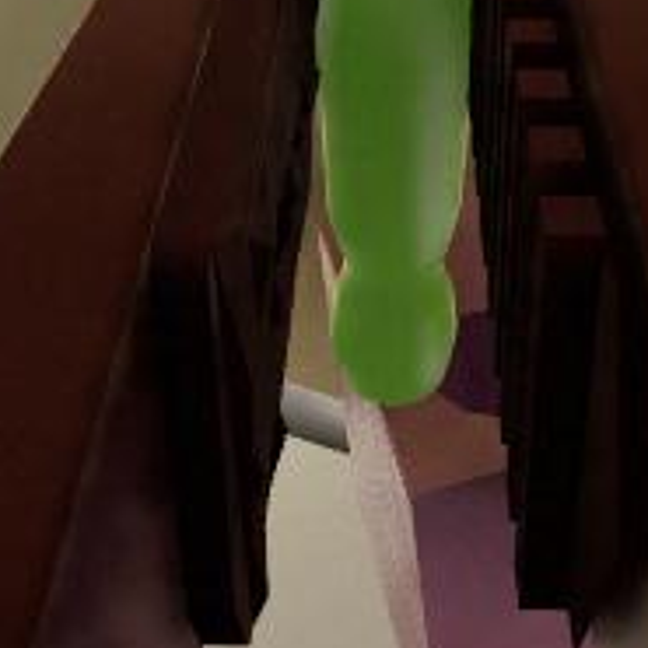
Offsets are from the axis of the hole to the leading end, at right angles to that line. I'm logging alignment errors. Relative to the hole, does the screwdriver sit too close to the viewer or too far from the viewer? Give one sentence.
It sits too close to the viewer.
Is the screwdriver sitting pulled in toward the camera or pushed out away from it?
Pulled in toward the camera, 7 mm.
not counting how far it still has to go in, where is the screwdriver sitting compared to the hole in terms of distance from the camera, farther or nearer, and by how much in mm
nearer, 7 mm
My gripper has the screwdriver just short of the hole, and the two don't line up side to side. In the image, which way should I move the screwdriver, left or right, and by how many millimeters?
Right, 9 mm
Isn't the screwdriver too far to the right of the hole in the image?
No
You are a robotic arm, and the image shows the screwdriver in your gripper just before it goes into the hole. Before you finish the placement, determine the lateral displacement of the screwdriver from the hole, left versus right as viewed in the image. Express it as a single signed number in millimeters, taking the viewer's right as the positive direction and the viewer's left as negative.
-9 mm
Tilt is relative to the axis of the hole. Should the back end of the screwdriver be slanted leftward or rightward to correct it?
It should be slanted leftward.
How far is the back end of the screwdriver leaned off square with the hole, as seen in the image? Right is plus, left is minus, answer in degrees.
5°
